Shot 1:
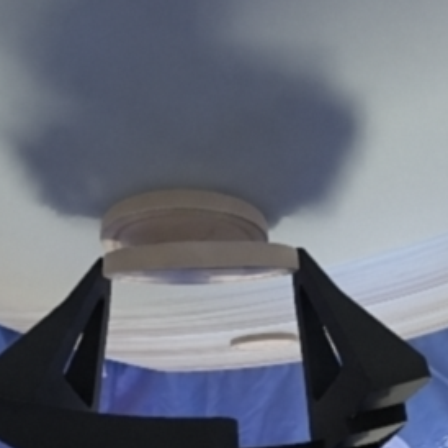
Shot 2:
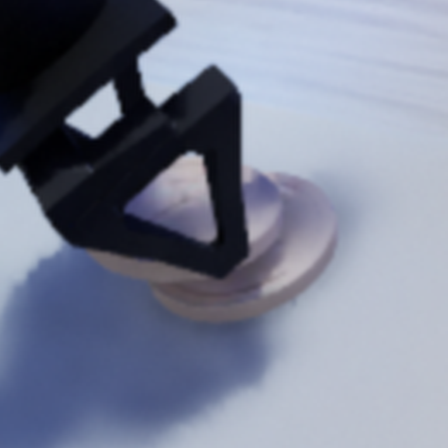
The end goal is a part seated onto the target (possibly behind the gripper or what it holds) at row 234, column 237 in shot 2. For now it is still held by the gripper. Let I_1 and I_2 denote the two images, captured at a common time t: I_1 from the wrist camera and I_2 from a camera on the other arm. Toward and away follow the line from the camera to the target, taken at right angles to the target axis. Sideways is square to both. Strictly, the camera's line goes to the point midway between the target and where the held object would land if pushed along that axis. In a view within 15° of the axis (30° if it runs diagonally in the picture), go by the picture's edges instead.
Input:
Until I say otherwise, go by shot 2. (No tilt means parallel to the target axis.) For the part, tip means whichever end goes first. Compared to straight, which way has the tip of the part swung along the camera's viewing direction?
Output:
Toward the camera
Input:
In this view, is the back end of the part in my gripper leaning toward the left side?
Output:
No
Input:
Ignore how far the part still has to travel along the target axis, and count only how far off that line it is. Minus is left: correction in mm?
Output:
19.3 mm
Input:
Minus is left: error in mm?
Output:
-19.3 mm
